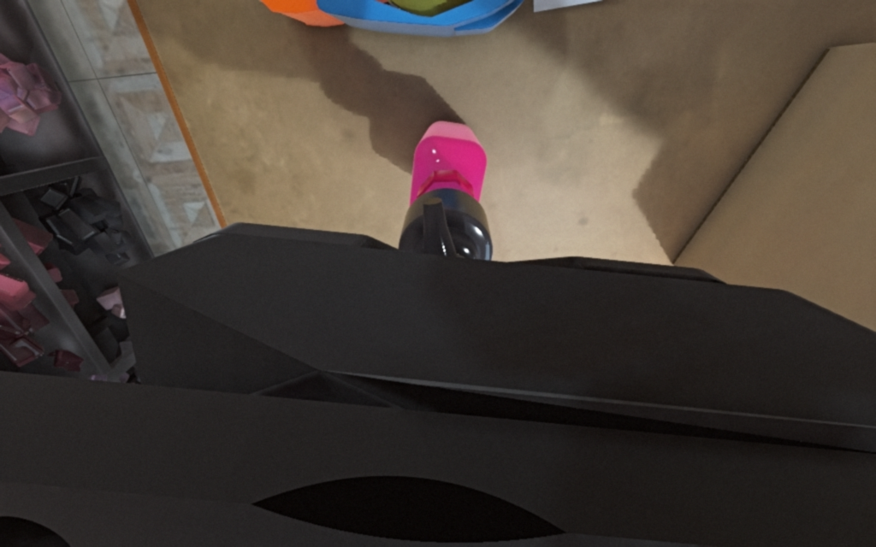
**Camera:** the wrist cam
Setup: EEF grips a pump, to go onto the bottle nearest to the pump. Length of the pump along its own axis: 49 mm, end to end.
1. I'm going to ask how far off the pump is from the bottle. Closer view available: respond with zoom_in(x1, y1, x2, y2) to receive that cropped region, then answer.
zoom_in(360, 170, 500, 310)
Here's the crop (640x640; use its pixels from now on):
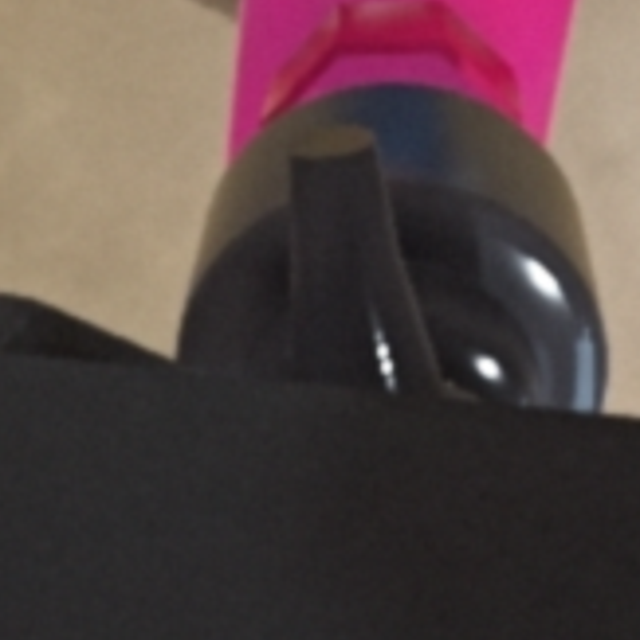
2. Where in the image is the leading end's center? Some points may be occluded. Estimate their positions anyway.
(392, 266)
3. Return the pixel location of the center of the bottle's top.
(393, 170)
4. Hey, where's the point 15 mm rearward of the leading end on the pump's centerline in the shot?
(392, 346)
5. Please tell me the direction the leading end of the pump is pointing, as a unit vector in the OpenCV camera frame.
[0.02, -0.55, 0.83]
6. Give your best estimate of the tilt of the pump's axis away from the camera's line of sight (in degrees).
26
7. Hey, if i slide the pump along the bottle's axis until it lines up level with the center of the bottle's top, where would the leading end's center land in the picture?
(396, 171)
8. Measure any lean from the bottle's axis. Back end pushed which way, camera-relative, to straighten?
Toward the camera.
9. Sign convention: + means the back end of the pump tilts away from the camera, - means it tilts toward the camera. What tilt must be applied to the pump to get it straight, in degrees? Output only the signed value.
-6
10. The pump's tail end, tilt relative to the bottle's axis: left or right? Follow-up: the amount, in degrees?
1° right
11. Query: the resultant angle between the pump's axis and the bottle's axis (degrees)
6
